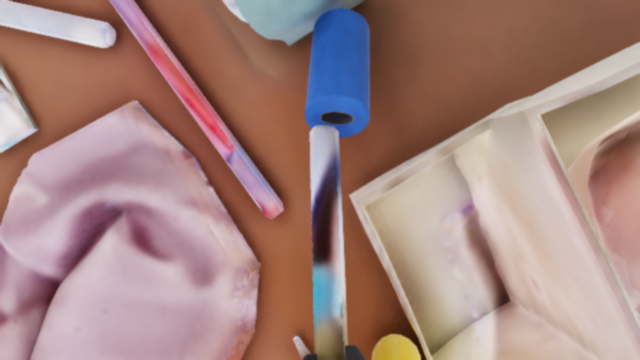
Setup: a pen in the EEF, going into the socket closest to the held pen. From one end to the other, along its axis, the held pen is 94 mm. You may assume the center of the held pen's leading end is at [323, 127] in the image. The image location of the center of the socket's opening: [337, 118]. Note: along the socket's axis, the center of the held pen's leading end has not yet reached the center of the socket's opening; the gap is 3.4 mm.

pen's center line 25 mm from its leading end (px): [326, 204]
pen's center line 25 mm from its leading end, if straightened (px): [319, 197]
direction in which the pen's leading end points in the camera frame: [-0.02, -0.94, 0.33]
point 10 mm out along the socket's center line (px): [335, 143]
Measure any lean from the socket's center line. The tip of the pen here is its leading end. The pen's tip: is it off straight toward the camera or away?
Toward, by 12°.
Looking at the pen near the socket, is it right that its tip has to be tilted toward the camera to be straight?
No
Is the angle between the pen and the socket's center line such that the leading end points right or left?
left
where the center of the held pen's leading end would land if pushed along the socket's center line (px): [324, 118]
